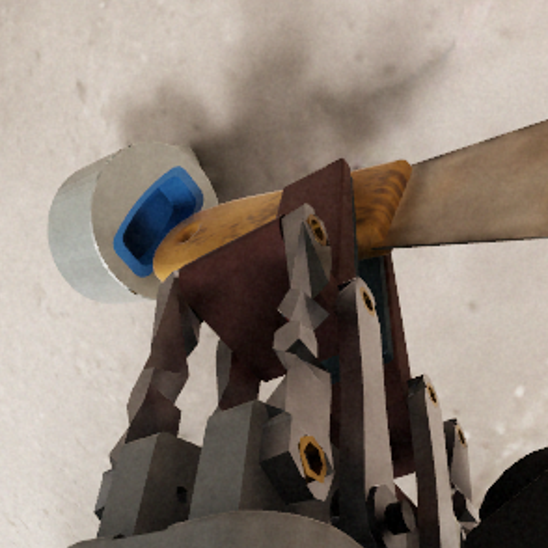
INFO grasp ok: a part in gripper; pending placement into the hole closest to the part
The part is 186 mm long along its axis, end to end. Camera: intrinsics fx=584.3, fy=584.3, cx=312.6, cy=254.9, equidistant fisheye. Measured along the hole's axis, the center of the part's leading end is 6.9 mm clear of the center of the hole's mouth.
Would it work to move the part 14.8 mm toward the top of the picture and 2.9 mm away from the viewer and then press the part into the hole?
No. Tilt the part's rear end 2° toward the bottom of the picture and 3° toward the viewer, pivoting on its leading end. Then make that move, and guide it straight in.
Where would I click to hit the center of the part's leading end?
x=173, y=256
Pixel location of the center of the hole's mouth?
x=161, y=219
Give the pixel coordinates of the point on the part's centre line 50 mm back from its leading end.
x=268, y=233
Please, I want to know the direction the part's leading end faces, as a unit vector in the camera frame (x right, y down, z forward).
[-0.78, 0.15, 0.61]
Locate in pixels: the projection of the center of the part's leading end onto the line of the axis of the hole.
x=171, y=217
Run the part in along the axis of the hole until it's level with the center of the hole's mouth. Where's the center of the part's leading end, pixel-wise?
x=163, y=257
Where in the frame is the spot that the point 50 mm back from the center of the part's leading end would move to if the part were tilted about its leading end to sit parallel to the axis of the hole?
x=264, y=240
